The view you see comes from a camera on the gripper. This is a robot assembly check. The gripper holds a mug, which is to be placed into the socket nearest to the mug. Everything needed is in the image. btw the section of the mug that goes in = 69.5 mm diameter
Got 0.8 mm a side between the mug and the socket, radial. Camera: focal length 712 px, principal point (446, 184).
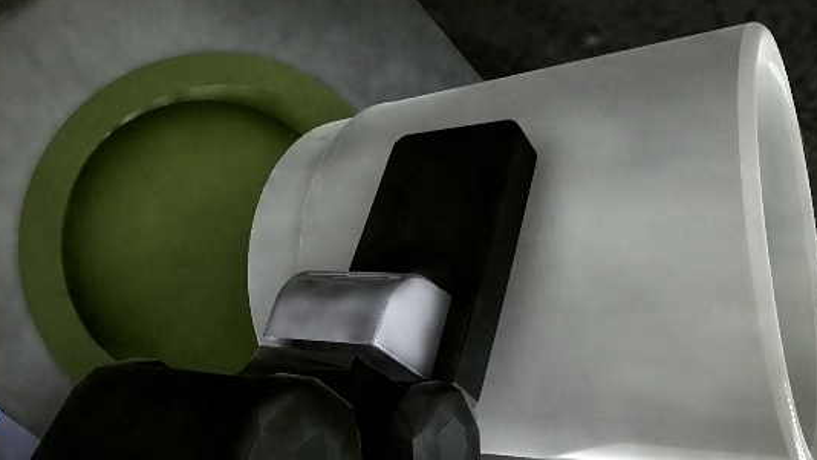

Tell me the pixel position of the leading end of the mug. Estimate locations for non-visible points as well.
(359, 273)

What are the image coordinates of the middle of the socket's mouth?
(238, 238)

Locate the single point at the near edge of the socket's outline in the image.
(61, 235)

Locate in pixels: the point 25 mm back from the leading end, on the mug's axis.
(457, 266)

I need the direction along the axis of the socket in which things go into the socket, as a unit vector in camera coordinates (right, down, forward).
[-0.52, 0.08, 0.85]

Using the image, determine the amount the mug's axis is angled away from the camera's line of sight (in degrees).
51

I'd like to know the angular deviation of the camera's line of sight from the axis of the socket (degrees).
15

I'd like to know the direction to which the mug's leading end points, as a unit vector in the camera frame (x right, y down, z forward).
[-0.85, 0.12, 0.52]

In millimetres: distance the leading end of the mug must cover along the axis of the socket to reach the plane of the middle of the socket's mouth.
Can't tell exactly when looking along the axis: roughly 16 to 34 mm. A side view would help.

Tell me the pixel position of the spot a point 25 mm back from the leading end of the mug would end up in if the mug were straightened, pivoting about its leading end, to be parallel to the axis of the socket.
(415, 276)

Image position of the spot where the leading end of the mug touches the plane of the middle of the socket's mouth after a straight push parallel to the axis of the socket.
(325, 271)

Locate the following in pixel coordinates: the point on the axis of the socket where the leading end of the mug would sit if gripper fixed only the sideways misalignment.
(264, 237)

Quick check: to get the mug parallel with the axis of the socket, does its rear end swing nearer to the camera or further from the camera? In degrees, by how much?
27 degrees nearer

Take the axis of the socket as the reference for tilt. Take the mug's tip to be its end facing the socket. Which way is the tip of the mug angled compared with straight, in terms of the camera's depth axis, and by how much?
Toward the camera, 27°

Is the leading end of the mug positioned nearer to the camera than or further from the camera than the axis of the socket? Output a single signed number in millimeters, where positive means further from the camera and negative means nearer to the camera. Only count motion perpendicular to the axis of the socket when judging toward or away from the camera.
+21

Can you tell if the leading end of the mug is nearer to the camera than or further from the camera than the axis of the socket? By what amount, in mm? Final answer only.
21 mm further

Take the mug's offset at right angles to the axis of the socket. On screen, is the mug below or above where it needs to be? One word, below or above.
below

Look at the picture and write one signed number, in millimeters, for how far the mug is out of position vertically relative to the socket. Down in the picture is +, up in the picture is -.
+7 mm

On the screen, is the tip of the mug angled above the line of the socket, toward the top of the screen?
No

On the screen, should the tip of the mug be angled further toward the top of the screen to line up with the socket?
Yes

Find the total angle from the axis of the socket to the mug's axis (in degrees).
27
